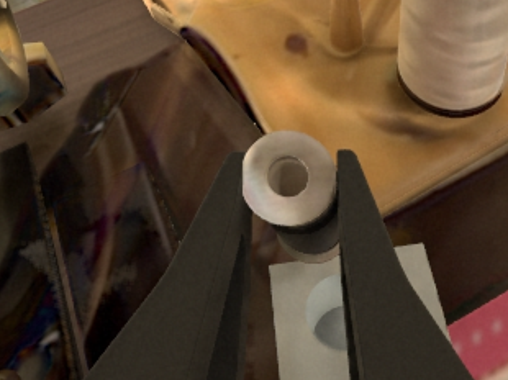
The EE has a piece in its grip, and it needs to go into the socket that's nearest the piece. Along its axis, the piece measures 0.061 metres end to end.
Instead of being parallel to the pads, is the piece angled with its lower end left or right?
right

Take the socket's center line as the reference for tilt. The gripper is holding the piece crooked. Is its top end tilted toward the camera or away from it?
toward

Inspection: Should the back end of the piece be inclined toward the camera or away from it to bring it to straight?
The back end should be inclined 19.5° away from the camera.

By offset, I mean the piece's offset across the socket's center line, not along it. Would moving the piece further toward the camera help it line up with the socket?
Yes

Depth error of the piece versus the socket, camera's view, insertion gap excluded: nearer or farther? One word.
farther

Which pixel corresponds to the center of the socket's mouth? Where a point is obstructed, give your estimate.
[345, 310]

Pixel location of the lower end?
[313, 226]

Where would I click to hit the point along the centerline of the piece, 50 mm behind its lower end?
[291, 191]

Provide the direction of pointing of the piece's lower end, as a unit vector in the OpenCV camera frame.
[0.16, 0.40, 0.90]

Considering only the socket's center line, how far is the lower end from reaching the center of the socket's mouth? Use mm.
35 mm

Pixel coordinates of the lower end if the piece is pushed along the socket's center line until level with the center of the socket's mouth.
[322, 280]

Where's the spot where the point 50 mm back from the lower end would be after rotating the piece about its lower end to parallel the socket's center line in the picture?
[292, 114]

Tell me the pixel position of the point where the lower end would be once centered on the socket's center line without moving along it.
[338, 258]

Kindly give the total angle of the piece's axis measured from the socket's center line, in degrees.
19.7 degrees
